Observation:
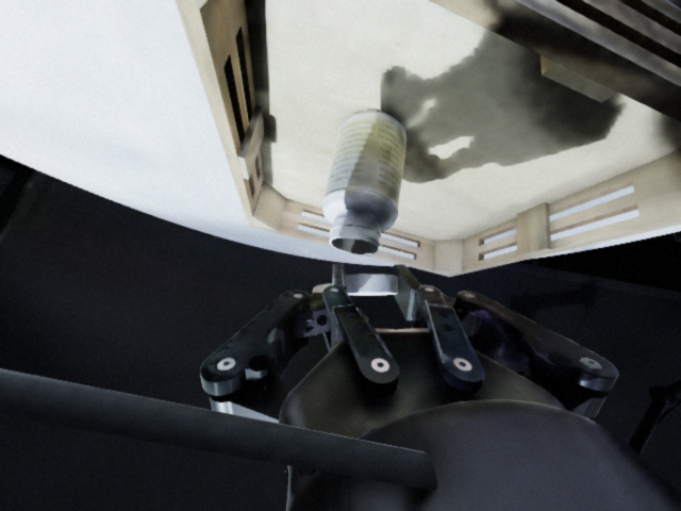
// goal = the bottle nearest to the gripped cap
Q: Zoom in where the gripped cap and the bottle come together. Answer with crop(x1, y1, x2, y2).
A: crop(300, 180, 440, 320)
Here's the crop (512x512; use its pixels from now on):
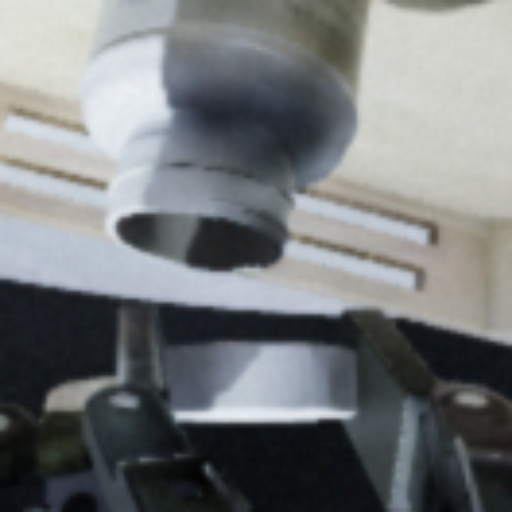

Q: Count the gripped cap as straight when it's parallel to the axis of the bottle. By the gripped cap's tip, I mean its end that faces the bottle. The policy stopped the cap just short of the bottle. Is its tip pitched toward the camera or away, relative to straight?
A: Its tip is pitched toward the camera.

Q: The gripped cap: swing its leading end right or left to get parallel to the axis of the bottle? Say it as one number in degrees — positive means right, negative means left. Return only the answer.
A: +10

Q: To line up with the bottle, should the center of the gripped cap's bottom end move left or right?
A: left

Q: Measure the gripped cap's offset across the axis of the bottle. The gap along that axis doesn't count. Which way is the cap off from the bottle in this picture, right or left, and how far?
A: Right, 14 mm

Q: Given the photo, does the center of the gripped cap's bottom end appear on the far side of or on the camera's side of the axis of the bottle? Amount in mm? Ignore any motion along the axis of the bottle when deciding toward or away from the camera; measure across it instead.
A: Hard to tell from this view: somewhere between 1 mm to the camera's side and 10 mm to the far side. I'd look again from closer, or from another side.

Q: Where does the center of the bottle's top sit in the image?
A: (193, 242)

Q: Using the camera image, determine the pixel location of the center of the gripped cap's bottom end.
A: (249, 355)

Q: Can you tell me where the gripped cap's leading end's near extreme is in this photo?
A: (258, 341)

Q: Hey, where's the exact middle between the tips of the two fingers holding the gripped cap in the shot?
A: (245, 352)

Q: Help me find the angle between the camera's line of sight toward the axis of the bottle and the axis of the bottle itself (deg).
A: 71

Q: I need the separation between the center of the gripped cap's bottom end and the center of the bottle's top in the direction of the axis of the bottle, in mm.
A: 20

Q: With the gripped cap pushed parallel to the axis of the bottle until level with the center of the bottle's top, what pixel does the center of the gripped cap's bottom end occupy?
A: (264, 258)

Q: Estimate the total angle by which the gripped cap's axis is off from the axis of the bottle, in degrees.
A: 11
